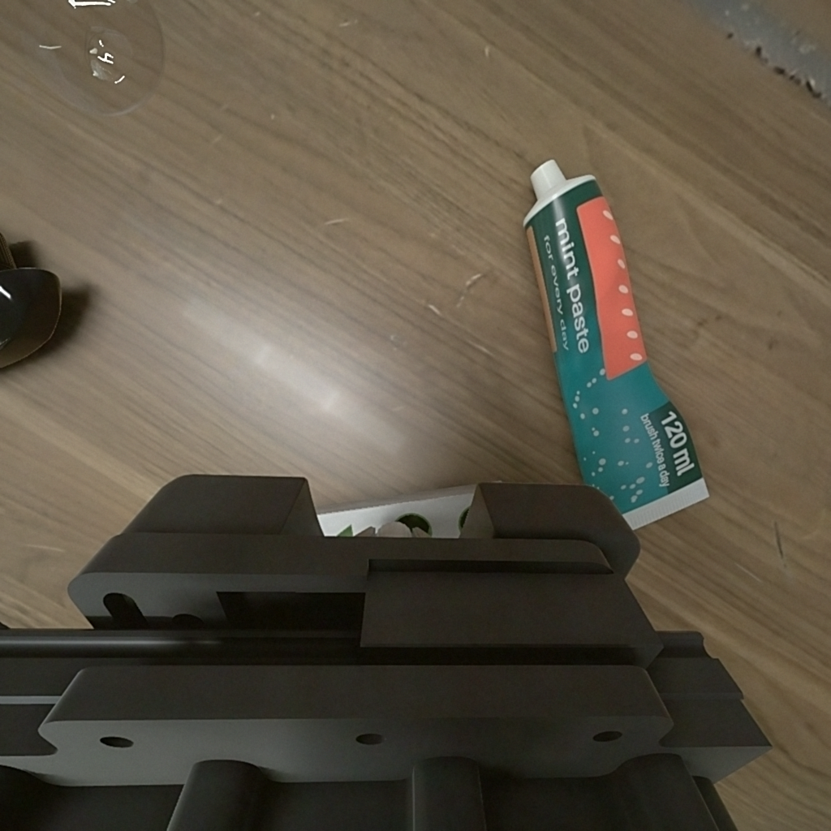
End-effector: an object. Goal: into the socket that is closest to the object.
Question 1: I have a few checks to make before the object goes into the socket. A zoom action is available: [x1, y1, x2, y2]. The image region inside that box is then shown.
[340, 460, 470, 590]
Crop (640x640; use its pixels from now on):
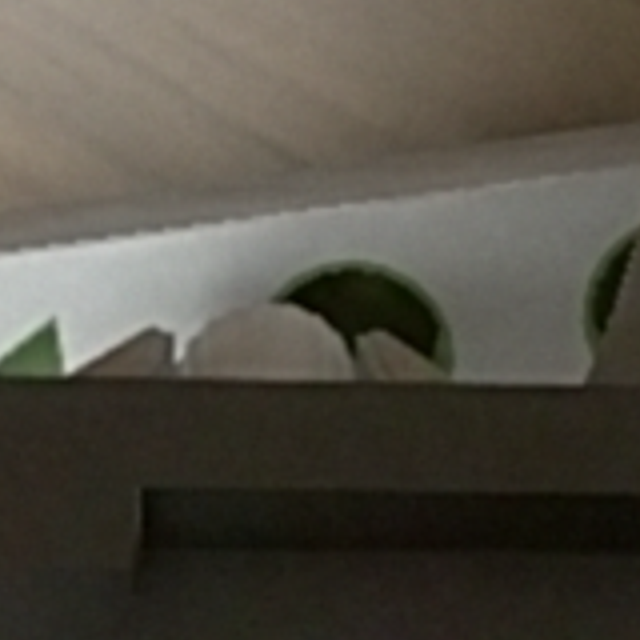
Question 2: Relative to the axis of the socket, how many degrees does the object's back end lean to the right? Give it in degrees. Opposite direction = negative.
5
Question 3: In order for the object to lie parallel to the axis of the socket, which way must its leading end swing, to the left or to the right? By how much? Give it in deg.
5° right
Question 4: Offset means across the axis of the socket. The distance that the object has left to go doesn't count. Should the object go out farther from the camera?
Yes
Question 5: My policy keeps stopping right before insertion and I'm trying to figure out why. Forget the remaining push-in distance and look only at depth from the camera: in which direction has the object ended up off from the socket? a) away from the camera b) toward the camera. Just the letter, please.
b
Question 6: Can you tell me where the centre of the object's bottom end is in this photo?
(263, 392)
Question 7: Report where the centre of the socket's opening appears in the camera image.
(351, 359)
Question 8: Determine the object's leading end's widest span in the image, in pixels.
187
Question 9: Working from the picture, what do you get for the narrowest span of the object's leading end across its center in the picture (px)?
174
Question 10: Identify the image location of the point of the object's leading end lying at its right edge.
(357, 394)
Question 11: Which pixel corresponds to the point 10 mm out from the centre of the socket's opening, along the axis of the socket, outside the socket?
(351, 406)
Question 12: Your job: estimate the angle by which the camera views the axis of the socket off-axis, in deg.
24
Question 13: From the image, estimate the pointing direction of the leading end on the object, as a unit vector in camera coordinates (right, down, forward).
[-0.09, -0.11, 0.99]
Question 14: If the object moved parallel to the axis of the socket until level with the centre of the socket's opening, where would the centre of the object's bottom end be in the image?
(269, 345)
